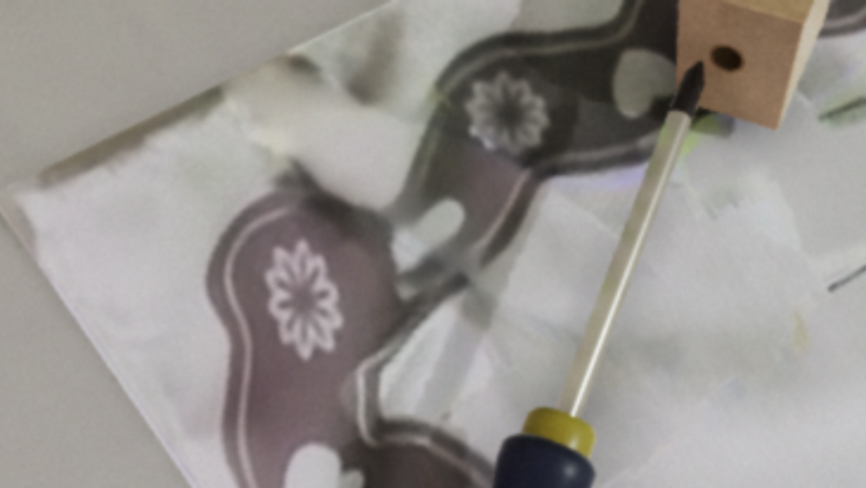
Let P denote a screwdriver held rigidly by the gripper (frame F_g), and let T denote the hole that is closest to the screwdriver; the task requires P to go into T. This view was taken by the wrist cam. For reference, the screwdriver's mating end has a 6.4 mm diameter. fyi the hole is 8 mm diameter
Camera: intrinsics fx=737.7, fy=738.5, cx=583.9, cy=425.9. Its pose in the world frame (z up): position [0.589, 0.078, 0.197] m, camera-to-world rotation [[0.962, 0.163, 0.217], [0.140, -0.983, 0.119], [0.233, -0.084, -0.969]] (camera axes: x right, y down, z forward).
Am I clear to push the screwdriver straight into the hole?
No. Swing the screwdriver's back end 3° left, pivoting on its leading end. Move the screwdriver 5.8 mm right and 2.6 mm farther from the camera. Then guide it straight in.
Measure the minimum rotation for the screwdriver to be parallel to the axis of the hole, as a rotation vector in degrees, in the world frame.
[1, 0, -3]
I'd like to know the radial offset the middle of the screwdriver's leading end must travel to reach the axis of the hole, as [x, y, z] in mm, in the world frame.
[5.9, -1.7, -1.8]
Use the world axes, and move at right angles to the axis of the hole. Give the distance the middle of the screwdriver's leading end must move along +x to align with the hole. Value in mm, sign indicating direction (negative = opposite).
5.9
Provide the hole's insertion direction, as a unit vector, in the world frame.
[0.27, 0.96, 0.00]
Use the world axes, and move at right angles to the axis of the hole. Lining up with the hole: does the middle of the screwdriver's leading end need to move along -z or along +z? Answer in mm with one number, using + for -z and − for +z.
1.8
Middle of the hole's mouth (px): (727, 58)
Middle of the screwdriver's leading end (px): (700, 62)
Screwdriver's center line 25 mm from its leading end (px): (668, 145)
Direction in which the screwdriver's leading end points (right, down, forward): [0.35, -0.92, 0.19]
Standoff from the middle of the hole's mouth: 6.4 mm
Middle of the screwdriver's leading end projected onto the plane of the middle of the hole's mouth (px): (709, 42)
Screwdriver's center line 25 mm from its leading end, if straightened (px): (663, 144)
